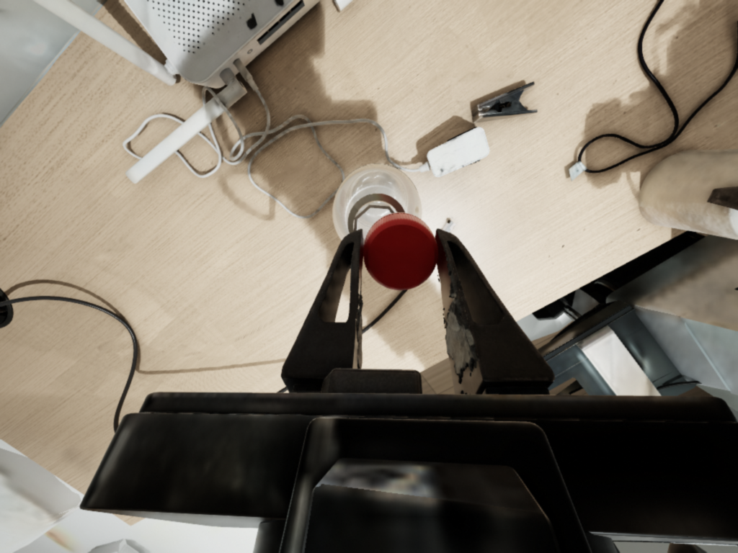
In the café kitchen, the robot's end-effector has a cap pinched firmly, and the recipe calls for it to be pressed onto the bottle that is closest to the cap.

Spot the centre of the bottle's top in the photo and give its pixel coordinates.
[377, 229]
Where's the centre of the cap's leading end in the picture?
[398, 247]
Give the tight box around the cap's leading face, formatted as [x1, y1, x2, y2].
[364, 212, 433, 279]
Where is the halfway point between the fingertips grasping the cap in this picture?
[399, 240]
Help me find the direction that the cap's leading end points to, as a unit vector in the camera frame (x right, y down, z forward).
[0.05, -0.35, 0.94]
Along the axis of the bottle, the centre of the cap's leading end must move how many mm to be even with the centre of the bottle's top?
Can't tell exactly when looking along the axis: about 6 to 21 mm. A side view would settle it.
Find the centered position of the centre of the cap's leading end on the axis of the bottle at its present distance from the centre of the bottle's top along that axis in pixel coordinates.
[377, 237]
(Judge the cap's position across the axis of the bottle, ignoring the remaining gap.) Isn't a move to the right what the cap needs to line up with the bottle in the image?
No
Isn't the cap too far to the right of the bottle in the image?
Yes
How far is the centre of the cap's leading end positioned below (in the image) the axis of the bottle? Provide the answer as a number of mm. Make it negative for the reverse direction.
4.3
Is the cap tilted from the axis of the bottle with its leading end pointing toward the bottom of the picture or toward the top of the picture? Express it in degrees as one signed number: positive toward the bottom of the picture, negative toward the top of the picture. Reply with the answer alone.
0
